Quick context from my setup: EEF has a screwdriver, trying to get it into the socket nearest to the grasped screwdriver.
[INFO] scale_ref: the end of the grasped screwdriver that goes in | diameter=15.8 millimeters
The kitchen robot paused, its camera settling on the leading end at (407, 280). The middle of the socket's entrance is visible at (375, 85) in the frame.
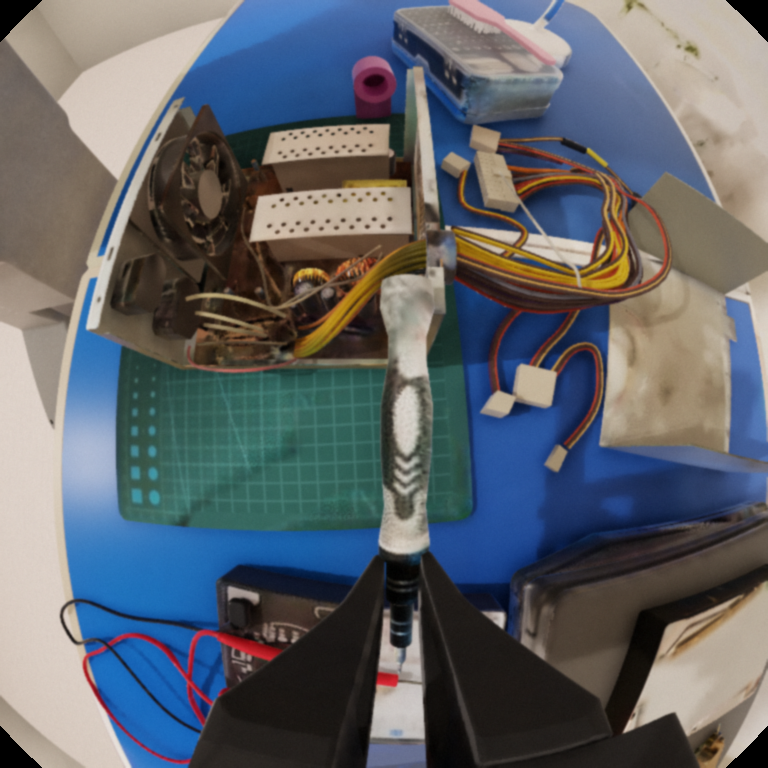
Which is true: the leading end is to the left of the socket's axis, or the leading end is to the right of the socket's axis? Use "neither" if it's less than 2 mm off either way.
left
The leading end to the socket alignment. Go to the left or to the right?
right
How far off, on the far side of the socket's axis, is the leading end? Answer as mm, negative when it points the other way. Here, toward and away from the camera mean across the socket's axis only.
-2.5
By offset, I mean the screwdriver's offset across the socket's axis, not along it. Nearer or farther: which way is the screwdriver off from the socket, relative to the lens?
Nearer
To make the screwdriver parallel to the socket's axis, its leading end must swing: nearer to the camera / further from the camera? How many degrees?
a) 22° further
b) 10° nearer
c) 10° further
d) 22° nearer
a
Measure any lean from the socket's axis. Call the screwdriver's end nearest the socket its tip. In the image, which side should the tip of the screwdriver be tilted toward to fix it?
Left
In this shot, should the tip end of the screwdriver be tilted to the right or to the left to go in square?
It should be tilted to the left.
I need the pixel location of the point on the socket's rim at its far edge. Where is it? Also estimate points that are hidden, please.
(377, 96)
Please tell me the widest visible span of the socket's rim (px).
27 px
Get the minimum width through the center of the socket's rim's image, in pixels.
22 px
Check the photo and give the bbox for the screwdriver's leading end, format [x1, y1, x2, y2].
[381, 272, 432, 286]
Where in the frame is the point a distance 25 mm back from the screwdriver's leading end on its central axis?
(406, 364)
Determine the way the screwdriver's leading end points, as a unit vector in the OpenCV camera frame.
[0.01, -1.00, -0.02]
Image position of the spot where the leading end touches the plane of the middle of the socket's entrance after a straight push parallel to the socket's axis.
(368, 83)
